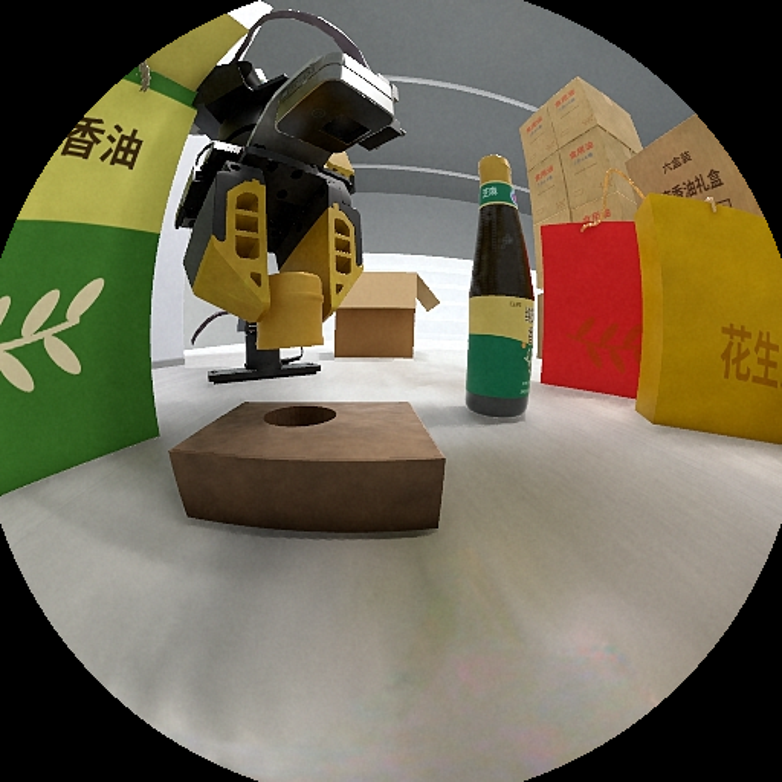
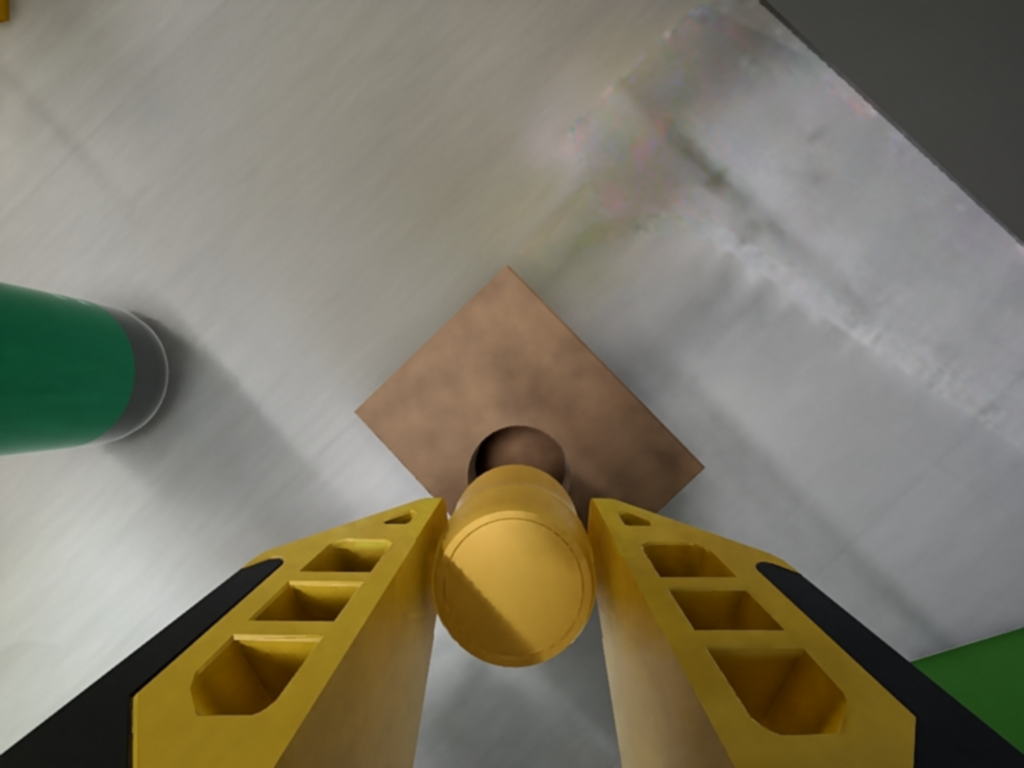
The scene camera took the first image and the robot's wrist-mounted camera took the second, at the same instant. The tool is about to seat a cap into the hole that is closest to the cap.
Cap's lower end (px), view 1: (290, 346)
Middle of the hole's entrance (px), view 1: (299, 415)
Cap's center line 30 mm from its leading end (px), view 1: (289, 286)
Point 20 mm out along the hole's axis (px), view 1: (297, 374)
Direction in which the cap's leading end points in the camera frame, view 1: [0.01, 0.98, 0.20]
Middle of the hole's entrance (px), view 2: (518, 477)
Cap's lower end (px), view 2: (515, 525)
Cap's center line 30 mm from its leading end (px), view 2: (513, 578)
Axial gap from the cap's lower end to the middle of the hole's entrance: 33.5 mm
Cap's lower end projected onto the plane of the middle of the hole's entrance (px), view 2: (518, 494)
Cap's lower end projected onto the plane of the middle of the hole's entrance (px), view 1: (293, 412)
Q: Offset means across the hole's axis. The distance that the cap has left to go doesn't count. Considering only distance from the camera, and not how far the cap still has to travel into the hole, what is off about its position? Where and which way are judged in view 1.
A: It is too far from the camera
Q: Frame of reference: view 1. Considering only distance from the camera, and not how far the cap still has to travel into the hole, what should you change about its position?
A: Move it closer to the camera
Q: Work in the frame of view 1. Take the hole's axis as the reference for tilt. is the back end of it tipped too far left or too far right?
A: left
